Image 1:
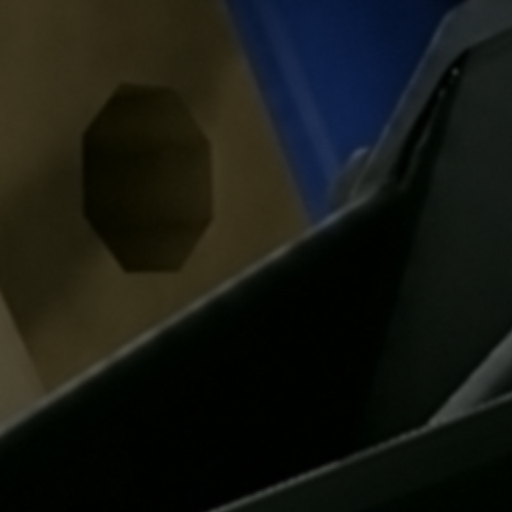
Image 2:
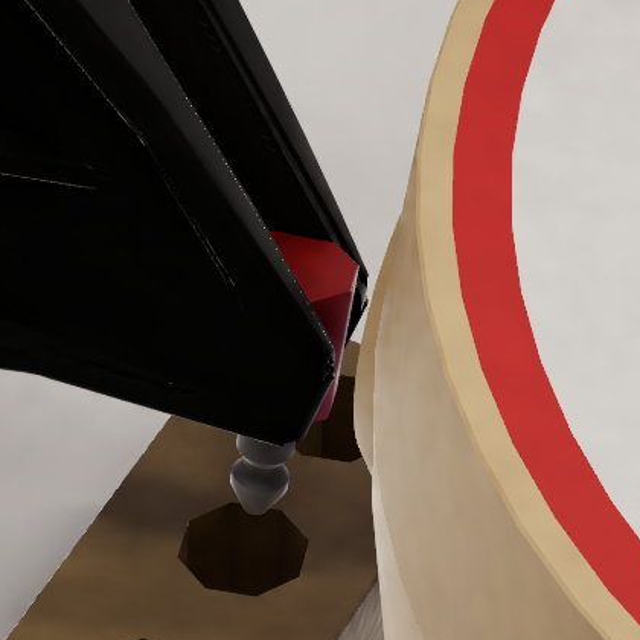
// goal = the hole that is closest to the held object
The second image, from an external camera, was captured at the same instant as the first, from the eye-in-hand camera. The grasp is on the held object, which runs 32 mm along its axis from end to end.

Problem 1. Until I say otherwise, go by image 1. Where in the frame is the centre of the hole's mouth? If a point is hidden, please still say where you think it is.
(150, 178)
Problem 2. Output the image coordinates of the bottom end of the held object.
(335, 203)
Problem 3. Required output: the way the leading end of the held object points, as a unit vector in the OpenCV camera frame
[-0.83, 0.27, 0.48]
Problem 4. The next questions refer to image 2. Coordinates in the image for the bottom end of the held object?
(254, 509)
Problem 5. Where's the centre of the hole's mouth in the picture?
(243, 549)
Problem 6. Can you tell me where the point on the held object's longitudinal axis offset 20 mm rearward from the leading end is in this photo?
(281, 355)
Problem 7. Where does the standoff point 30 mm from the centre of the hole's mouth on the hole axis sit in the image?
(248, 344)
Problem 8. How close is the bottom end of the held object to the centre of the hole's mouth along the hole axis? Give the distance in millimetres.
11.9 mm
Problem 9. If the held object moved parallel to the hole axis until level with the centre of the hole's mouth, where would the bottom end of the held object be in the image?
(252, 589)
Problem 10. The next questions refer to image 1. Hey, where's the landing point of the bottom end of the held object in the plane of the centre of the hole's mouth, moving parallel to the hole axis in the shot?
(202, 215)
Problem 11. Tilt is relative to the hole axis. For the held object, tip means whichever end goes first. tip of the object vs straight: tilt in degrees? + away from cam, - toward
+2°
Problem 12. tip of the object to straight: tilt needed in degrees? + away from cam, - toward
-2°
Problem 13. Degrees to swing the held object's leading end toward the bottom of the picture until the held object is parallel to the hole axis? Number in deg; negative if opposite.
-10
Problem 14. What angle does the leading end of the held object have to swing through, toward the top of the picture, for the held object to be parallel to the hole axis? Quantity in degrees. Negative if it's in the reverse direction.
+10
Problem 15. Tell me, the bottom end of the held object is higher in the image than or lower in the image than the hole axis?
Lower
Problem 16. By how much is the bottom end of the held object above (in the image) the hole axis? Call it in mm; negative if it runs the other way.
-2.9
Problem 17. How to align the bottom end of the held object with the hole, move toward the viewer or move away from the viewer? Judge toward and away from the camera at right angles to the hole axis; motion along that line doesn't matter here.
Toward
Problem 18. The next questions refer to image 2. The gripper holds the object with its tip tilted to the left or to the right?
The tip is tilted to the left.
